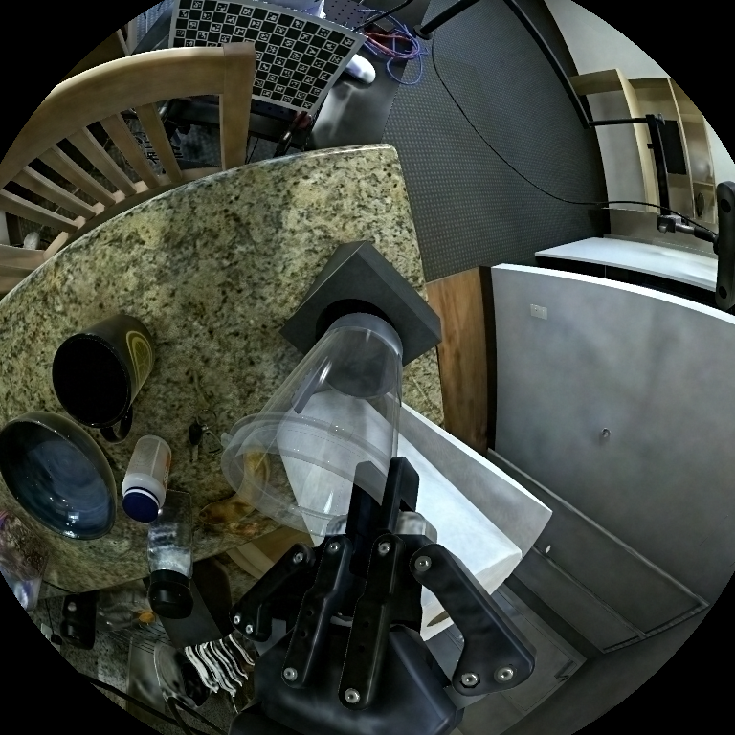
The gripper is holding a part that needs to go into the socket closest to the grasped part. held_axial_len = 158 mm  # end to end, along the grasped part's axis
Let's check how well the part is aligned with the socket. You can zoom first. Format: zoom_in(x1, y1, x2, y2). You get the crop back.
zoom_in(240, 270, 580, 610)
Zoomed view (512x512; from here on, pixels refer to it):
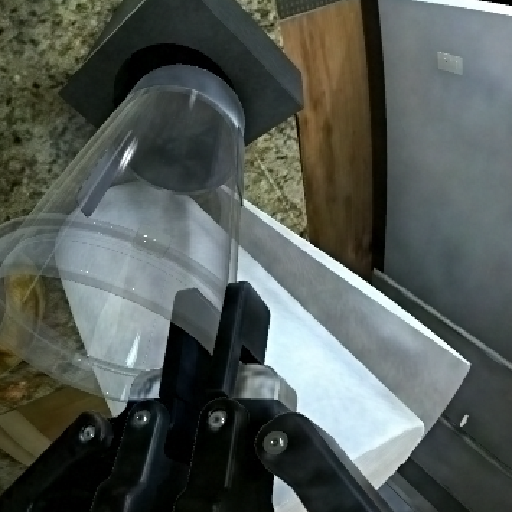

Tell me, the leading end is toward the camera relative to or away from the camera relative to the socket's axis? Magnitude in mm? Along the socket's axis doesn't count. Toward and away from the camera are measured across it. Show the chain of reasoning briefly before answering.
Leading end at [185, 117], socket at [172, 100]
Gap along the axis ≈ 6.3 mm
Pushed straight in, it lands at [187, 111]
Its miss has a component of 4.9 px away from the camera
Scale that way ≈ 1.35 px/mm
Offset = 4.9 / 1.35 = 3.6 mm
Answer: Away, 3.6 mm

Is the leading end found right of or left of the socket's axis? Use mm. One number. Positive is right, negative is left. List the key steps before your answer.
Leading end at [185, 117], socket at [172, 100]
Gap along the axis ≈ 6.3 mm
Pushed straight in, it lands at [187, 111]
Its miss has a component of 18.3 px right
Scale that way ≈ 1.62 px/mm
Offset = 18.3 / 1.62 = 11.3 mm
Answer: 11.3

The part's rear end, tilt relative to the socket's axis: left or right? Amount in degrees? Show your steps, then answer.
Leading end at [185, 117]
50 mm back along its center line: [166, 167]
If it were straight, that would be at [167, 168]
The difference has a component of 2.0 px left
At about 1.93 px/mm, that's 2.0 / 1.93 = 1.0 mm
Its rear end leans asin(1.0 / 50) = 1° that way, so its leading end points right
Answer: Left, 1°
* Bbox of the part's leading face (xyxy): [129, 63, 244, 163]
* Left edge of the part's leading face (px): [131, 95]
